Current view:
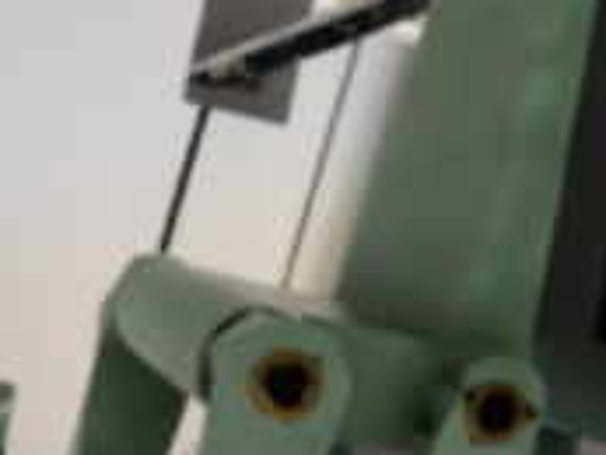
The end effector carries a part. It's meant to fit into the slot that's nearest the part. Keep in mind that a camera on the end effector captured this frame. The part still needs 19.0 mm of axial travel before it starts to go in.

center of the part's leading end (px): (200, 80)
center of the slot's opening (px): (236, 81)
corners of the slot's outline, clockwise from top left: (212, 65), (264, 78), (260, 96), (208, 84)
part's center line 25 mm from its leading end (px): (250, 60)
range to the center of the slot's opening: 24.3 cm
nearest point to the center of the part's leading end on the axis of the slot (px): (240, 89)
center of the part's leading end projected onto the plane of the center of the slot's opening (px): (200, 72)
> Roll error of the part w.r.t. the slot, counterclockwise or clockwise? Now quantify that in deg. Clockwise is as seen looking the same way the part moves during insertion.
1° counterclockwise
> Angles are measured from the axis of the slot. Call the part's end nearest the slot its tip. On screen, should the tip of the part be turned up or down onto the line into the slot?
up
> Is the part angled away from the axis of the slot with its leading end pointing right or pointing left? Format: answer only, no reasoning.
left
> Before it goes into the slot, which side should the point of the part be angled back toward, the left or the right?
It should be angled back toward the right.
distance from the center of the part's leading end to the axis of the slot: 8.5 mm
